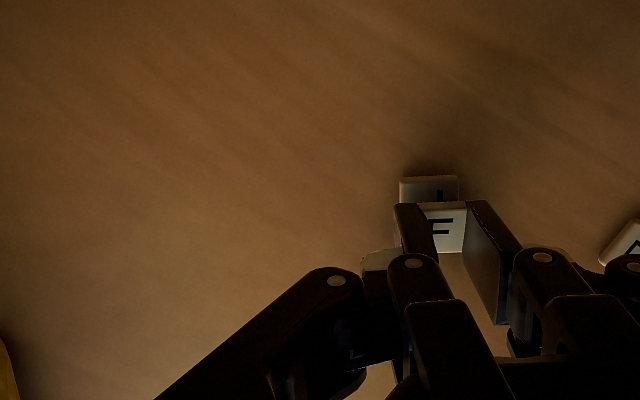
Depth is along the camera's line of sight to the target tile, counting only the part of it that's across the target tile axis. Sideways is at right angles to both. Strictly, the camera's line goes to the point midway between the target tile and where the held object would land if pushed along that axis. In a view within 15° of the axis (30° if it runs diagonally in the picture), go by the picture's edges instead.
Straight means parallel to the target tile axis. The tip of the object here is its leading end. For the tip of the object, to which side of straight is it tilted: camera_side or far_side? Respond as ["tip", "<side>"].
["tip", "camera_side"]
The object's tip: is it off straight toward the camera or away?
Toward, by 14°.
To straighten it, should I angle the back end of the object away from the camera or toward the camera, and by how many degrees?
Toward the camera, 14 degrees
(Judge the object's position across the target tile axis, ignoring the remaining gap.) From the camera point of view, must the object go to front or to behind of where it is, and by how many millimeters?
To front, 5 mm
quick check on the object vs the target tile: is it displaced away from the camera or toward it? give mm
away from the camera, 5 mm
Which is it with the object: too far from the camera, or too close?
Too far from the camera, 5 mm.
